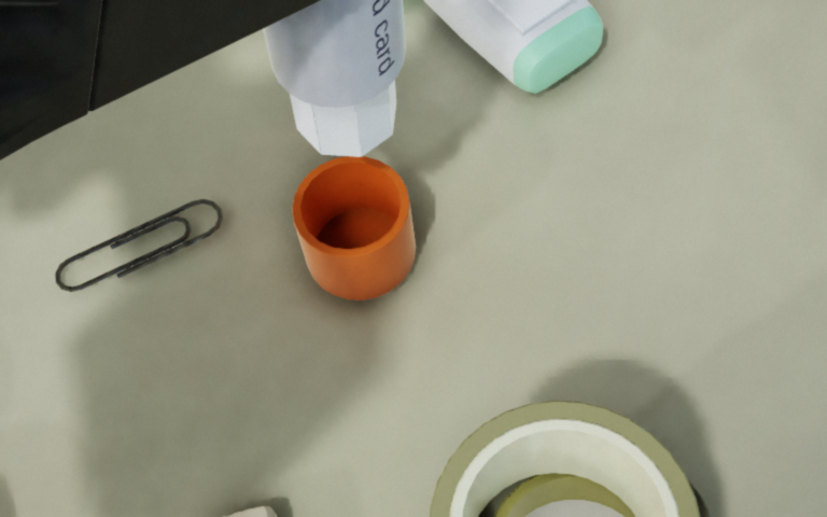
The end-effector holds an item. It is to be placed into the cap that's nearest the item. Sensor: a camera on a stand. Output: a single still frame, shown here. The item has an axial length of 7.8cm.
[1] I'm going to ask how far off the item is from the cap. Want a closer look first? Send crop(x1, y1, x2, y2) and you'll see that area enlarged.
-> crop(230, 0, 660, 430)
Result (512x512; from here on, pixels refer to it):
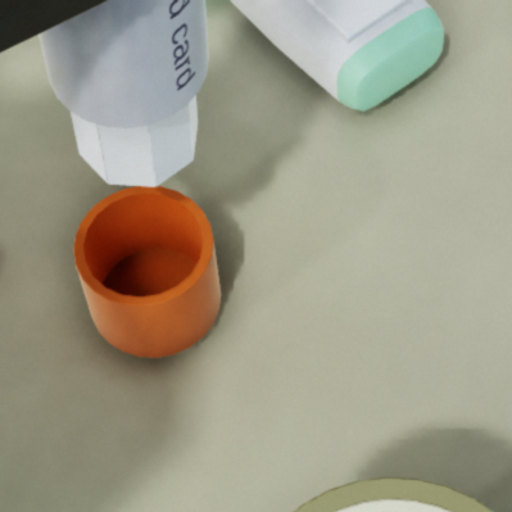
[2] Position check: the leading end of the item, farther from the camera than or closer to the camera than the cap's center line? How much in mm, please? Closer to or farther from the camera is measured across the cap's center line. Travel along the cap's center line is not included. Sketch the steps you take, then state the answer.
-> Lower end at x=138, y=137, cap at x=143, y=244
Gap along the axis ≈ 25.4 mm
Pushed straight in, it lands at x=158, y=233
Its miss has a component of 7.2 px farther from the camera
Scale that way ≈ 5.58 px/mm
Offset = 7.2 / 5.58 = 1.3 mm
So: Farther, 1.3 mm
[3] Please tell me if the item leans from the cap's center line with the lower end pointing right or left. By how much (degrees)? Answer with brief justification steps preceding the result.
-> Lower end at x=138, y=137
20 mm back along its center line: x=125, y=45
If it were straight, that would be at x=120, y=44
The difference has a component of 5.2 px right
At about 8.03 px/mm, that's 5.2 / 8.03 = 0.6 mm
Its back end leans asin(0.6 / 20) = 2° that way, so its lower end points left
So: Left, 2°
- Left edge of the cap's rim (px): x=83, y=256
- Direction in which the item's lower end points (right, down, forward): [0.03, 0.47, 0.88]
